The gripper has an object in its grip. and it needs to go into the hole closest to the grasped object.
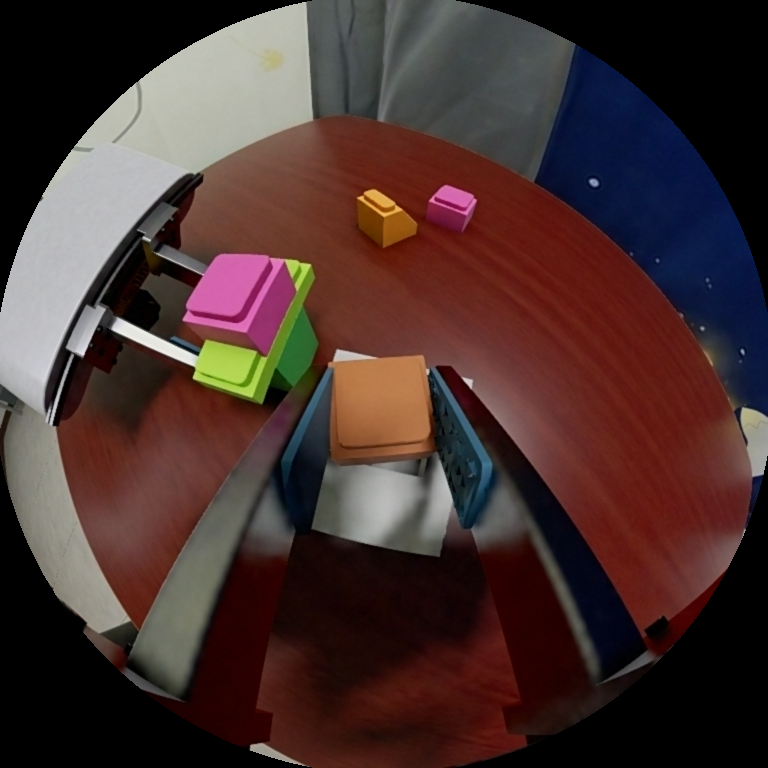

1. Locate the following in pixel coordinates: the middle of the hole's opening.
(387, 422)

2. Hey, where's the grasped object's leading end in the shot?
(379, 420)

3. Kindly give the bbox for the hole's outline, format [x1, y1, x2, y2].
[331, 370, 439, 477]

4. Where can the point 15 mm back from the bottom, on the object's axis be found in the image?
(380, 408)

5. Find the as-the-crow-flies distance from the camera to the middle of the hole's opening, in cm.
10.2 cm

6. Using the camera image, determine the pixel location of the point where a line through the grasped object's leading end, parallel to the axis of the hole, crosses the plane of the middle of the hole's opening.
(379, 421)

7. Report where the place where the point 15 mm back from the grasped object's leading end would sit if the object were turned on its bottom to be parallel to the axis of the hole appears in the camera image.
(380, 411)

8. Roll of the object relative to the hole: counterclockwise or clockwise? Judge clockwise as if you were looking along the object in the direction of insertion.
Counterclockwise

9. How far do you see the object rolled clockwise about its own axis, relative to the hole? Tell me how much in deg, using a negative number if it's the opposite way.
-19

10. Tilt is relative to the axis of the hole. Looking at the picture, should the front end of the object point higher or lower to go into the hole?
higher

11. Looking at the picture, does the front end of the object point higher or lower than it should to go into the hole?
lower

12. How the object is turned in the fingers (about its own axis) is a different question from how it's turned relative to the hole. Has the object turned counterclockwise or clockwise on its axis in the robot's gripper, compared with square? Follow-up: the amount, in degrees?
5 degrees counterclockwise

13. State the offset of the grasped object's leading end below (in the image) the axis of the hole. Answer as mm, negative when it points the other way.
0

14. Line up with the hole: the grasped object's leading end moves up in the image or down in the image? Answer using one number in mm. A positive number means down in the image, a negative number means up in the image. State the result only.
0

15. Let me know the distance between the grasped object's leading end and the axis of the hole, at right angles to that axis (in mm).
3
